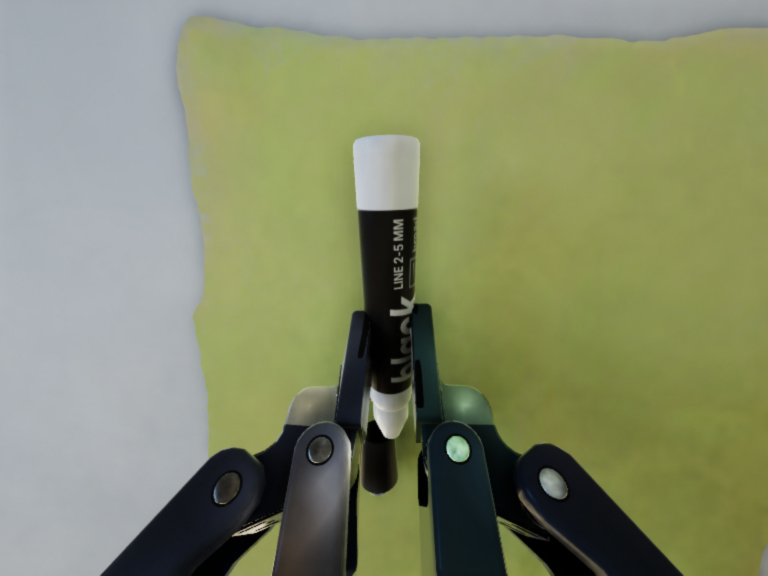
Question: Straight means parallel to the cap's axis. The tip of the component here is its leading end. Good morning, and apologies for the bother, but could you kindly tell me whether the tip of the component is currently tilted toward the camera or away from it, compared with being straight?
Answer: Away
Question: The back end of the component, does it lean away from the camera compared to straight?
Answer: No
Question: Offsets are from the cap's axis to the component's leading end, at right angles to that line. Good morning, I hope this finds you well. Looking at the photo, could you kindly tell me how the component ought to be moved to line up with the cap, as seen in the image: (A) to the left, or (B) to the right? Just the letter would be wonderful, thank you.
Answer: A
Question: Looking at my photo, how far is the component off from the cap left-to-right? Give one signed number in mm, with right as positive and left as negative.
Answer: +6.0 mm
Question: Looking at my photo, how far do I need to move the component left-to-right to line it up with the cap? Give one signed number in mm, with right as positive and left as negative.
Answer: -6.0 mm
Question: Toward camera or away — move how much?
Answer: 5.7 mm away from the camera.
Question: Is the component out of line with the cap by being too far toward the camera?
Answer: Yes
